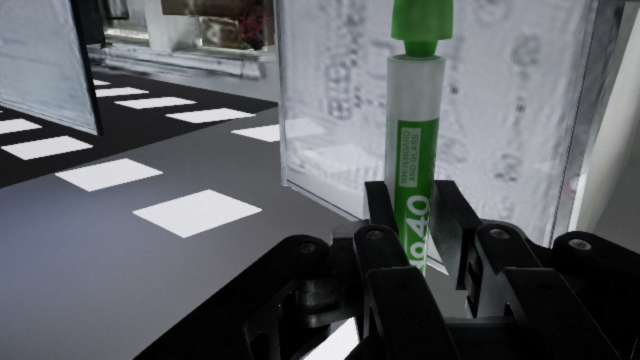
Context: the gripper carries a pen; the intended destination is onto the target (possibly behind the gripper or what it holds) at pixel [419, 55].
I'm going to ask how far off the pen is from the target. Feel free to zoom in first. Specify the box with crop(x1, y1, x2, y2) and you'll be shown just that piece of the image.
crop(360, 10, 480, 130)
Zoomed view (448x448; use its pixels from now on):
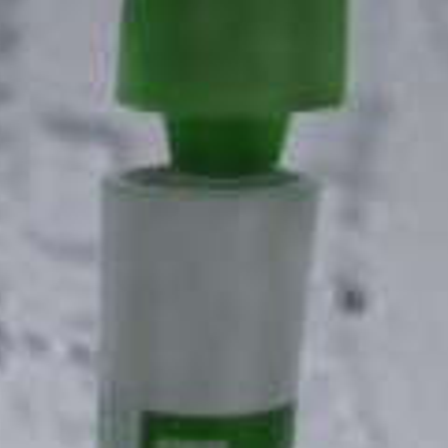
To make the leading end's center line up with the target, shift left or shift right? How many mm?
Right, 1 mm
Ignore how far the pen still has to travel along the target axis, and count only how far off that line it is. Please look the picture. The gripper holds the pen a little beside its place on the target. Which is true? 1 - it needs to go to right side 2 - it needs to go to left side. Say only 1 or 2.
1
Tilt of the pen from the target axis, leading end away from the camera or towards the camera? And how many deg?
0°
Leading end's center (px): (210, 176)
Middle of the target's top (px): (223, 171)
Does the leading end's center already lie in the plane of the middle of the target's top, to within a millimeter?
Yes
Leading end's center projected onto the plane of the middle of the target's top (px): (210, 171)
